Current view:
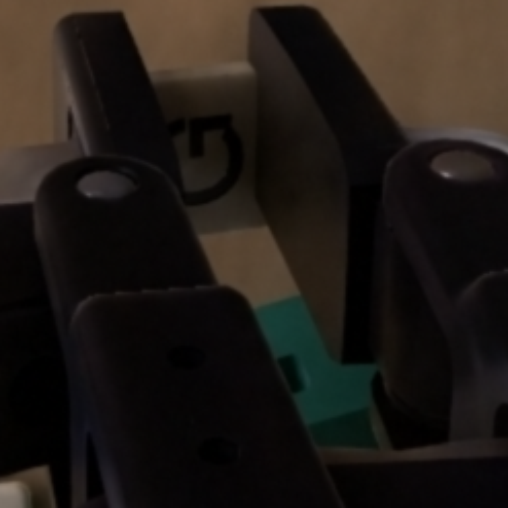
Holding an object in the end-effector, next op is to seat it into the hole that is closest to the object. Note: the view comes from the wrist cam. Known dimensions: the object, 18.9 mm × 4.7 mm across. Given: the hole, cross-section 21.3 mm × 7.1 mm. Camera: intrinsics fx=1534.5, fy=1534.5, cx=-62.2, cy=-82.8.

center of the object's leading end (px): (188, 231)
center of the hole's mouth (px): (218, 395)
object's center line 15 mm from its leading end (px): (185, 106)
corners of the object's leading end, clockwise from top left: (102, 232), (261, 212), (276, 230), (113, 250)
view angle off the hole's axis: 54°
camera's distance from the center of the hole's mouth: 19.1 cm
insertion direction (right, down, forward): [0.29, 0.91, 0.29]
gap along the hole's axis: 22.3 mm
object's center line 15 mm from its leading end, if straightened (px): (155, 114)
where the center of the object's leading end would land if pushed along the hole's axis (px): (235, 393)
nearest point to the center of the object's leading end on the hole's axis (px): (171, 234)
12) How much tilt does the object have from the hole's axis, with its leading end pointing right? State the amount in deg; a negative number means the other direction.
-13
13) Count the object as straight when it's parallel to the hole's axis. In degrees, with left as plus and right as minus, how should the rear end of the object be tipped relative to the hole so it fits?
+13°
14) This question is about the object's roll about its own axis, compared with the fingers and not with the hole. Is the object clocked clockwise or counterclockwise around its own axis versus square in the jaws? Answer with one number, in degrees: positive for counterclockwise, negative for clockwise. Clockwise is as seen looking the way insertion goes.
+7
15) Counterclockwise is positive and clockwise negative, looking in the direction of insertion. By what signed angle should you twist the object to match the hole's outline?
-5°
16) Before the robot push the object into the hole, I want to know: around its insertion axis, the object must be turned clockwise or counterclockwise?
Clockwise
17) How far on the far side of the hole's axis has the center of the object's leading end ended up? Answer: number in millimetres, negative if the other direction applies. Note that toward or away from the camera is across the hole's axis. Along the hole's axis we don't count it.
-0.4
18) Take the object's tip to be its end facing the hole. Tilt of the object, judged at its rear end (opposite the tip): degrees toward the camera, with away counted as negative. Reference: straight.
-4°
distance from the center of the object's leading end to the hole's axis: 2.0 mm
